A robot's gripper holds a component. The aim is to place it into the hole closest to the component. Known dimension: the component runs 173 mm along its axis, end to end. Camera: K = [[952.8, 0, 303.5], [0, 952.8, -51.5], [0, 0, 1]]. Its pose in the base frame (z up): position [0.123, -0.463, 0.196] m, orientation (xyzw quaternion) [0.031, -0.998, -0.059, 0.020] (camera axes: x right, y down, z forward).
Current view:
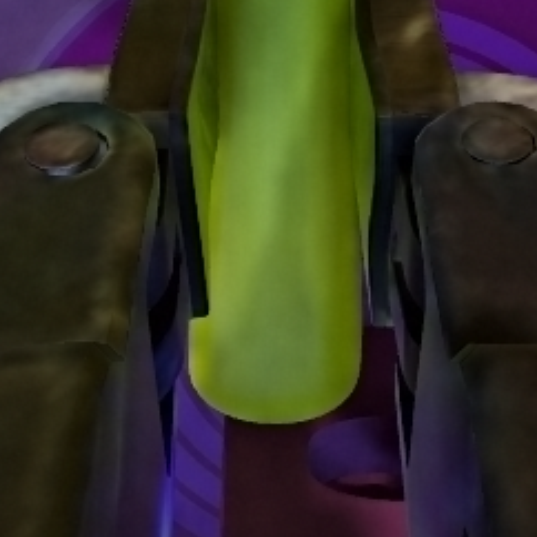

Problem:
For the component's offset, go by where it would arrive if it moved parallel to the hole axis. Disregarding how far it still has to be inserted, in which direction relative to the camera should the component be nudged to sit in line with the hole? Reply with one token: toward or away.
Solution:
toward
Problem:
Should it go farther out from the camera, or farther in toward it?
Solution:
Farther in toward the camera, 1 mm.
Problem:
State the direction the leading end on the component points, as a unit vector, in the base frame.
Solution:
[-0.04, 0.93, -0.38]
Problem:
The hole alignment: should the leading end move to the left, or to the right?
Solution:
right
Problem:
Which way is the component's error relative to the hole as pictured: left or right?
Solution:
Left
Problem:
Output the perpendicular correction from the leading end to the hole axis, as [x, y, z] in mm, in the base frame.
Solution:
[-17.5, 1.5, 3.5]
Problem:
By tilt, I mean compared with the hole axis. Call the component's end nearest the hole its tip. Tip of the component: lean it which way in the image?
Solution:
Left
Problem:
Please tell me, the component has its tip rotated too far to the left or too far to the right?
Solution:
Too far to the right.
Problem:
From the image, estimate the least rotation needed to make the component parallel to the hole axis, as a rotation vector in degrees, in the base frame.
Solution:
[-11, -1, 0]
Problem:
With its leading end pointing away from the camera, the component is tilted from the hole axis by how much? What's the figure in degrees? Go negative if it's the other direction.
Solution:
-10.5
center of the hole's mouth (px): [397, 456]
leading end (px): [274, 413]
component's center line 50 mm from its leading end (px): [281, 136]
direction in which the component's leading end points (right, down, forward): [-0.03, 0.88, 0.48]
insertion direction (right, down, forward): [-0.04, 0.77, 0.64]
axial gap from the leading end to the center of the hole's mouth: 4 mm
